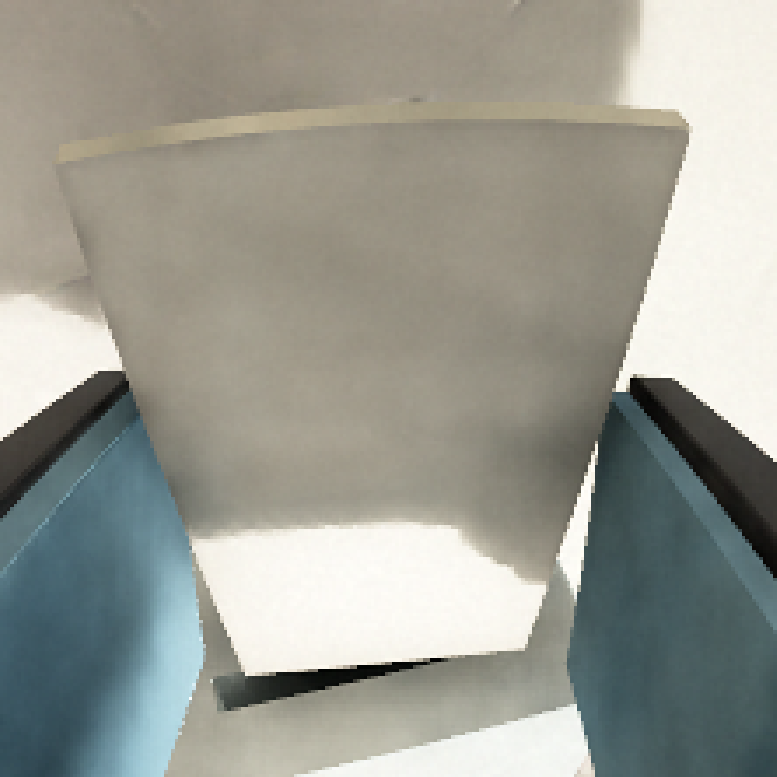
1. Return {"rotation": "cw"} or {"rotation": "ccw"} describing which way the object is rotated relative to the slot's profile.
{"rotation": "cw"}

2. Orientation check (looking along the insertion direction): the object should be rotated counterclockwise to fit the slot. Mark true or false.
True

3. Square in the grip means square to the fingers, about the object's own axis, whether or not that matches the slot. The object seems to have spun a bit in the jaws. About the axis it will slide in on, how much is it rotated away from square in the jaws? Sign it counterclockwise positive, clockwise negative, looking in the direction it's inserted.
7°

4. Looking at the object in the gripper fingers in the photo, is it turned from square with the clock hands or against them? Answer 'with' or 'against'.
against

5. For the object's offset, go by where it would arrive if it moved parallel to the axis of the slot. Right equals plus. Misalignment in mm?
3.7 mm

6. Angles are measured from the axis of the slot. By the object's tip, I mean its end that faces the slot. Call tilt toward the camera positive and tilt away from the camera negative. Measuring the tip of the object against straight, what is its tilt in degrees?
-5°

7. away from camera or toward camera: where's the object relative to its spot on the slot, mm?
toward camera, 1.4 mm
